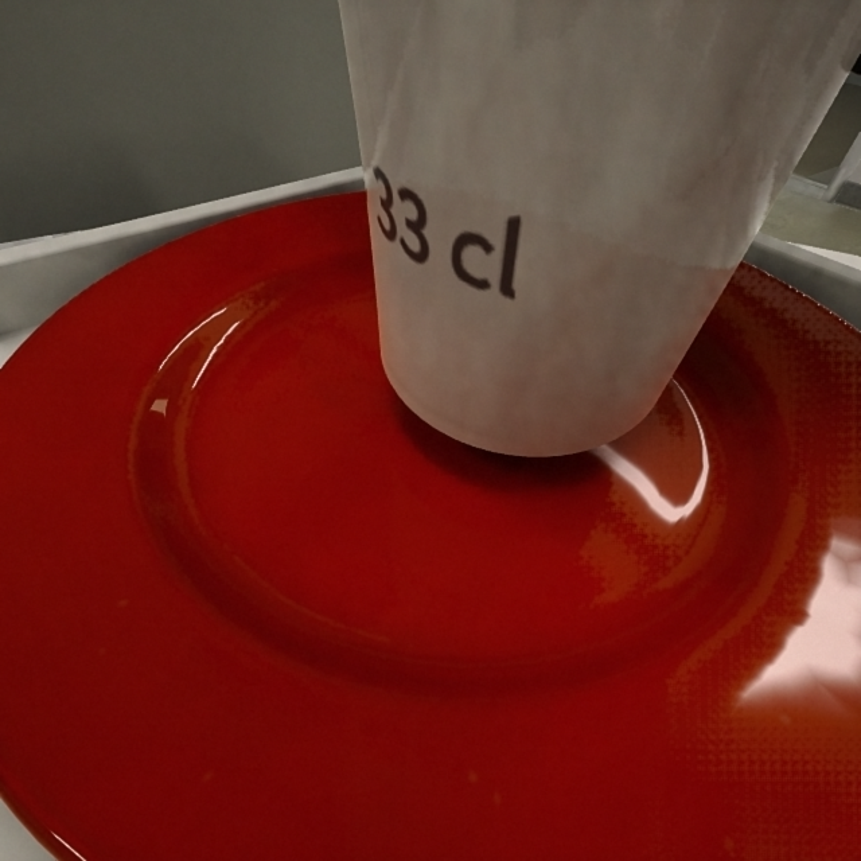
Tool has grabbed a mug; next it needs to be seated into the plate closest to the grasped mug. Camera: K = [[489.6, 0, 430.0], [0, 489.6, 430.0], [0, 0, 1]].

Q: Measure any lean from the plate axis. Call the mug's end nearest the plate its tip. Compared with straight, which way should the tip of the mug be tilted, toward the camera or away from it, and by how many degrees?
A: Toward the camera, 7°
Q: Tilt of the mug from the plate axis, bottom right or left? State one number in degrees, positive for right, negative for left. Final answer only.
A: 1
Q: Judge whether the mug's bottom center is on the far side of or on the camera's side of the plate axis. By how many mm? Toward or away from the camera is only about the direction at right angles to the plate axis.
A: Camera's side, 3.7 mm
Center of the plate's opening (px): [436, 341]
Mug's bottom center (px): [521, 339]
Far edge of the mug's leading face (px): [524, 257]
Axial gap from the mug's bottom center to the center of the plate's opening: 6.7 mm
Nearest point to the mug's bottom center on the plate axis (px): [437, 323]
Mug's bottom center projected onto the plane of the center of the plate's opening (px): [517, 358]
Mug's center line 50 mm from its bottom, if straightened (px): [560, 146]
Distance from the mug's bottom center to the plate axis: 25.1 mm
